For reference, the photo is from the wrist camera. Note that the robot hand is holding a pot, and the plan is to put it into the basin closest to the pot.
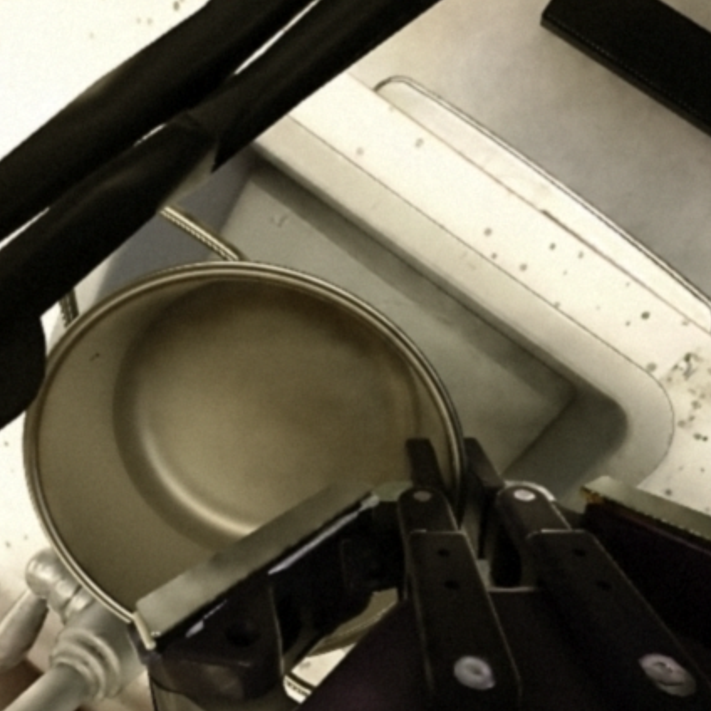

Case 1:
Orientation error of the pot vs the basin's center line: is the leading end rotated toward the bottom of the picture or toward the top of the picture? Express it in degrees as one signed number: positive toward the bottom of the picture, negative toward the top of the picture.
-5
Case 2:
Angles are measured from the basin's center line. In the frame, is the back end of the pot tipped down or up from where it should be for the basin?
down
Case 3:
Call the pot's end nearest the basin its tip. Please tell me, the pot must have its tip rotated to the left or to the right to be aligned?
To the right.
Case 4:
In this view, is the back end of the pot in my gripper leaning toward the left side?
No
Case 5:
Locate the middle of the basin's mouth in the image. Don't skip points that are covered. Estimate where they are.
(299, 403)
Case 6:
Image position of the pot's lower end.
(272, 419)
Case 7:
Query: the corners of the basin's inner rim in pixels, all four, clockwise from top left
(183, 86), (649, 424), (395, 667), (53, 389)
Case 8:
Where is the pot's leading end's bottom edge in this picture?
(277, 531)
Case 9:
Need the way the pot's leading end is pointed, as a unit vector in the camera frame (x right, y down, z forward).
[0.06, -0.36, 0.93]
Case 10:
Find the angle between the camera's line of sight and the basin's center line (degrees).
24°
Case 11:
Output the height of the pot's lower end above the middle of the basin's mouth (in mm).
27.9 mm
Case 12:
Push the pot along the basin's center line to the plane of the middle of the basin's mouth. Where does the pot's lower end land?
(296, 404)
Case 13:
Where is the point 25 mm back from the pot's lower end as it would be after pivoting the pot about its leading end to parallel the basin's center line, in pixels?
(244, 437)
